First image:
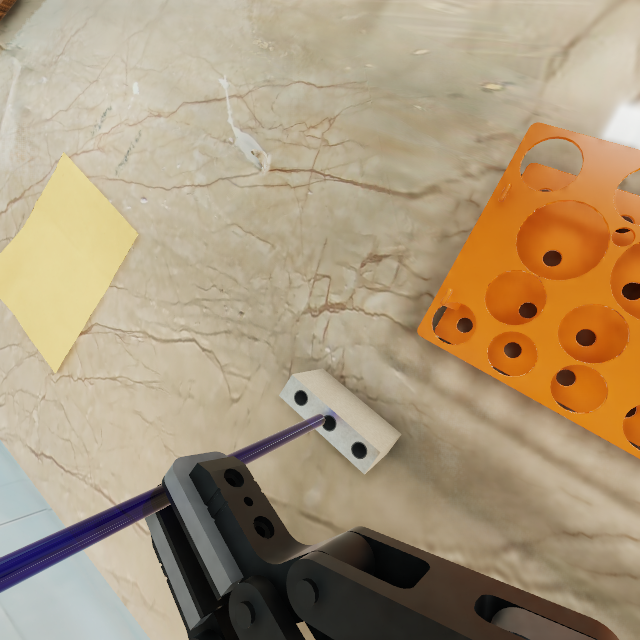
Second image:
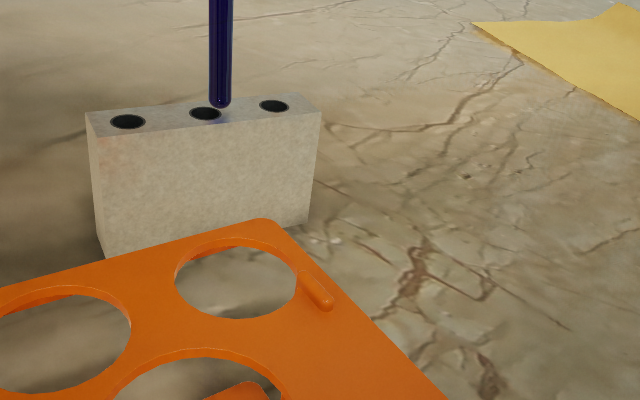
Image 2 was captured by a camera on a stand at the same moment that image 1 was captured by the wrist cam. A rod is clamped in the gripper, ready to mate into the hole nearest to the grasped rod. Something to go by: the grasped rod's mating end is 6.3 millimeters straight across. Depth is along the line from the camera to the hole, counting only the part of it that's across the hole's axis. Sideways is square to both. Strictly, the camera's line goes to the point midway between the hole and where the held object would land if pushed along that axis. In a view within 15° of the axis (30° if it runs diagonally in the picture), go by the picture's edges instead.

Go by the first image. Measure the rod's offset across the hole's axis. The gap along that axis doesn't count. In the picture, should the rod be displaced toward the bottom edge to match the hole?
Yes
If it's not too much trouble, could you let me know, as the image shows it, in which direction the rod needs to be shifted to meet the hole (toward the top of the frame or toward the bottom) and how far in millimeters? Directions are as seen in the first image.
Toward the bottom of the frame, 3.6 mm
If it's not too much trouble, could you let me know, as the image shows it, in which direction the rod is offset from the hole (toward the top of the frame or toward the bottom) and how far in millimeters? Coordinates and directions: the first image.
Toward the top of the frame, 3.6 mm
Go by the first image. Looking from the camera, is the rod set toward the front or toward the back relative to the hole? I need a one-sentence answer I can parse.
It is set toward the back.
